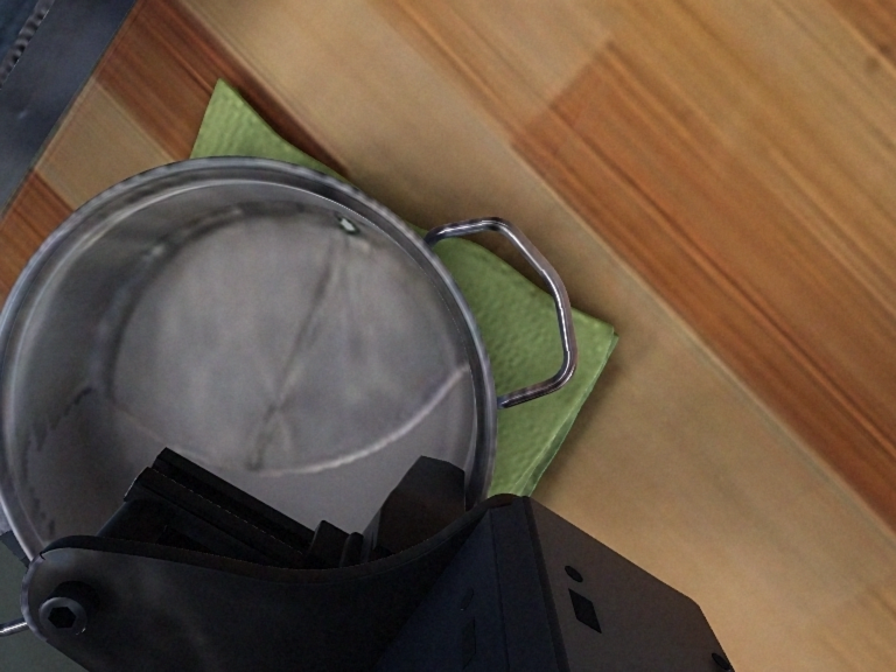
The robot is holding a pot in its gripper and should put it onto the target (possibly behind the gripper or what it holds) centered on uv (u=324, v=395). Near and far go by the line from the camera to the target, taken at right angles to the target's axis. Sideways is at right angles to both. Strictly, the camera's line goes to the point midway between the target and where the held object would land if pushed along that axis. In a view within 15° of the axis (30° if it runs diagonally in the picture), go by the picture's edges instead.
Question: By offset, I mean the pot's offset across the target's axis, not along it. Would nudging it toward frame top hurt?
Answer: Yes
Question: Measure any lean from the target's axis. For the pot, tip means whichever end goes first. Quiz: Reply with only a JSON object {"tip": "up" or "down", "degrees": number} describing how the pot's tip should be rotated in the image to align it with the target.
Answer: {"tip": "up", "degrees": 2}
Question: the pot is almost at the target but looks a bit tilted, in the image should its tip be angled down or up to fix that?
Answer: its tip should be angled up.
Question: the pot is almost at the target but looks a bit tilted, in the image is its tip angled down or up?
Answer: its tip is angled down.
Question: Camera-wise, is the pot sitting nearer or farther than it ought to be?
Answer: farther
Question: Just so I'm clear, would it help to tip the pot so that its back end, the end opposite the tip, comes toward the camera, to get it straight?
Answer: No
